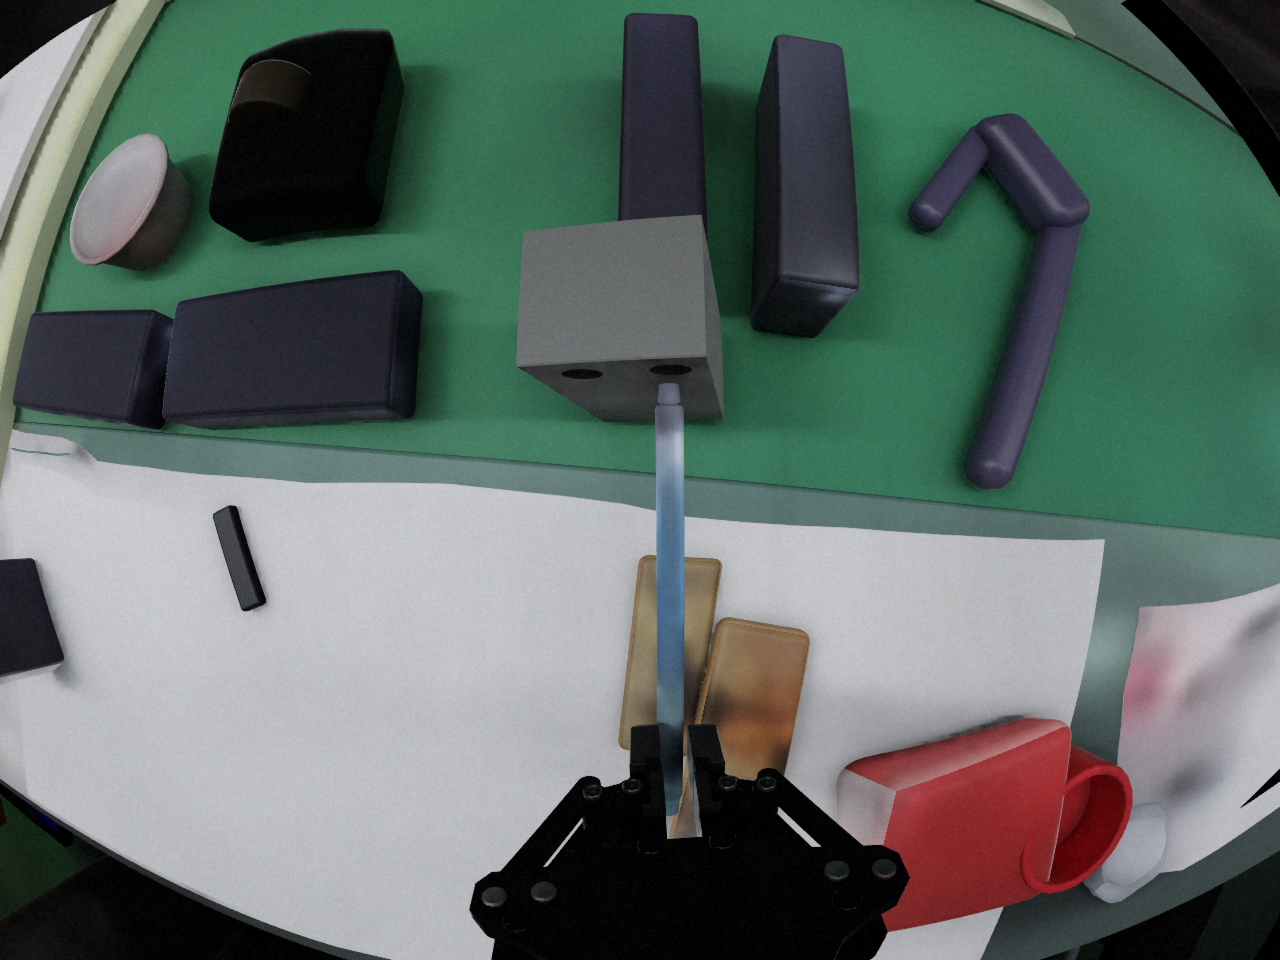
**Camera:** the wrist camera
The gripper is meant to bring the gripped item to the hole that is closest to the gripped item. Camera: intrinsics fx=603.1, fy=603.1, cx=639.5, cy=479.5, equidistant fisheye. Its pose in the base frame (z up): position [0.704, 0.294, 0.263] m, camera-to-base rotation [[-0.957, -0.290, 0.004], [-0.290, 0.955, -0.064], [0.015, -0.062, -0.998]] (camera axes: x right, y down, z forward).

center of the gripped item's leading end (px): [669, 384]
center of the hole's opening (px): [670, 370]
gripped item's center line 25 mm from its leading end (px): [670, 472]
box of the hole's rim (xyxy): [649, 364, 692, 375]
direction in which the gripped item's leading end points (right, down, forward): [-0.01, -1.00, 0.00]
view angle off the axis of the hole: 76.0°
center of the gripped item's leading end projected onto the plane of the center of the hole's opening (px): [669, 370]
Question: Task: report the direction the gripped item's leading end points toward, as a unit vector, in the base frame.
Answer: [0.30, -0.95, 0.06]
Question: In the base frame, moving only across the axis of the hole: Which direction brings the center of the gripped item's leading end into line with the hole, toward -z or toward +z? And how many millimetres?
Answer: 0.0 mm
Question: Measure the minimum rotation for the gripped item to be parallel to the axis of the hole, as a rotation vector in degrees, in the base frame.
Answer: [3, 1, 0]
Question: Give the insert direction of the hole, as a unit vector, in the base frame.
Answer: [0.29, -0.96, 0.00]
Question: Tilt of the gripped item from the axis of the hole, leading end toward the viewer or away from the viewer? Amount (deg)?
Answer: 3.4° toward
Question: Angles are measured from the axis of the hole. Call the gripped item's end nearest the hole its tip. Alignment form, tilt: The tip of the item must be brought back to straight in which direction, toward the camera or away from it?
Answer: The tip must be brought back 3.4° away from the camera.
